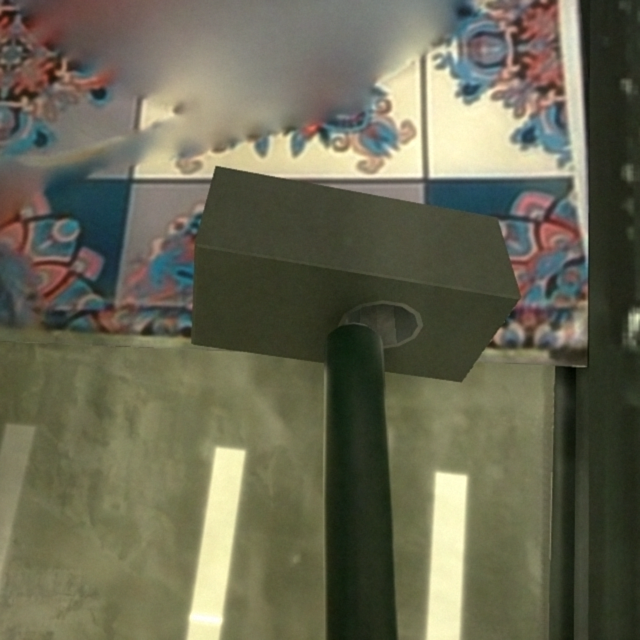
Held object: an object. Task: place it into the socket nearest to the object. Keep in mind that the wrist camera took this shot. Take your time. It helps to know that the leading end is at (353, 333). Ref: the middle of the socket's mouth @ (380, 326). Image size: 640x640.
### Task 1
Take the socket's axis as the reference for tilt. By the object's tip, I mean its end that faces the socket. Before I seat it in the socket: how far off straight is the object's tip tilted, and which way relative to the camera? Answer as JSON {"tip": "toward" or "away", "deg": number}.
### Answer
{"tip": "away", "deg": 8.0}
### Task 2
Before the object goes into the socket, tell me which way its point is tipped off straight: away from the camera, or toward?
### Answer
Away
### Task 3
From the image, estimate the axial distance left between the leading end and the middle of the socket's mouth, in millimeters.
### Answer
1.9 mm
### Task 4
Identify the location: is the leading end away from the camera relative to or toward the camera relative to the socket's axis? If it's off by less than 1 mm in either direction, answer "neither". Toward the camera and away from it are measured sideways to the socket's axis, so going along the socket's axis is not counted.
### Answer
neither
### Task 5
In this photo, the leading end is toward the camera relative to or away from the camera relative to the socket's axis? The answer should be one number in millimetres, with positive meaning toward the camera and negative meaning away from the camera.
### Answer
-0.1
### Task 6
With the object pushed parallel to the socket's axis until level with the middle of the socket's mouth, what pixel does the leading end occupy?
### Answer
(353, 327)
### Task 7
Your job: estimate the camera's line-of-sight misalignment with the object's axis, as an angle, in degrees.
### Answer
42.0°
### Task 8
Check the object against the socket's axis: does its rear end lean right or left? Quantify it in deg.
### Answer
right, 0.4°
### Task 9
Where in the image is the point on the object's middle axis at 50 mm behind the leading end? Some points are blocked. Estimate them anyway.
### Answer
(358, 532)
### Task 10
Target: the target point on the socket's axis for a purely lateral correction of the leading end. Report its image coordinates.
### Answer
(380, 332)
